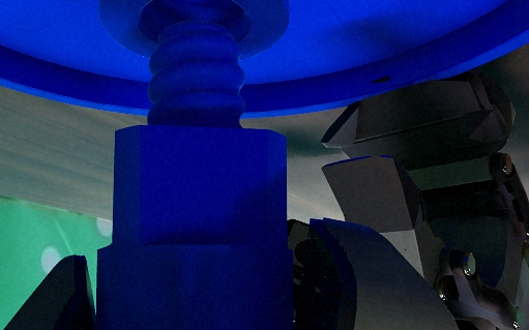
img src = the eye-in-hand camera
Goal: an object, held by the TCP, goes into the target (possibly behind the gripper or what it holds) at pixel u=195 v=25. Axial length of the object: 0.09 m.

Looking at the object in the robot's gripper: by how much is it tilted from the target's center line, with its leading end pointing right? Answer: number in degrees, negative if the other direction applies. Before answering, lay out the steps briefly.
Leading end at (196, 37)
50 mm back along its center line: (194, 254)
If it were straight, that would be at (190, 253)
The difference has a component of 4.8 px right
At about 4.52 px/mm, that's 4.8 / 4.52 = 1.1 mm
Its tail end leans asin(1.1 / 50) = 1° that way, so its leading end points left
Answer: -1
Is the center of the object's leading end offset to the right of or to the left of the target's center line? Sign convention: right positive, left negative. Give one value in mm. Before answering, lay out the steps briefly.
Leading end at (196, 37), target at (195, 25)
Gap along the axis ≈ 3.2 mm
Pushed straight in, it lands at (196, 24)
Its miss has a component of 1.8 px right
Scale that way ≈ 4.34 px/mm
Offset = 1.8 / 4.34 = 0.4 mm
Answer: +0.4
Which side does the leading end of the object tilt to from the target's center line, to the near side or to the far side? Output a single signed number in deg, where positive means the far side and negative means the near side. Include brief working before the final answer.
If it were straight, the object would be seen about 62° from end-on
It's seen about 65° from end-on
Its tail end leans 65 - 62 = 3° to the far side, so its leading end points to the near side
Answer: -3
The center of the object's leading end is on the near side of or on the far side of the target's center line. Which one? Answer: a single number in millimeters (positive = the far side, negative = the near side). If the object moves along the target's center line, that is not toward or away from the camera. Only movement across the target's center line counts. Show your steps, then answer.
Leading end at (196, 37), target at (195, 25)
Gap along the axis ≈ 3.2 mm
Pushed straight in, it lands at (196, 24)
Its miss has a component of 1.2 px to the near side
Scale that way ≈ 2.25 px/mm
Offset = 1.2 / 2.25 = 0.5 mm
Answer: -0.5
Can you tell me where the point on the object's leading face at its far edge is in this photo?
(195, 53)
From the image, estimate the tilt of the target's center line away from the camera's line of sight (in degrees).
61
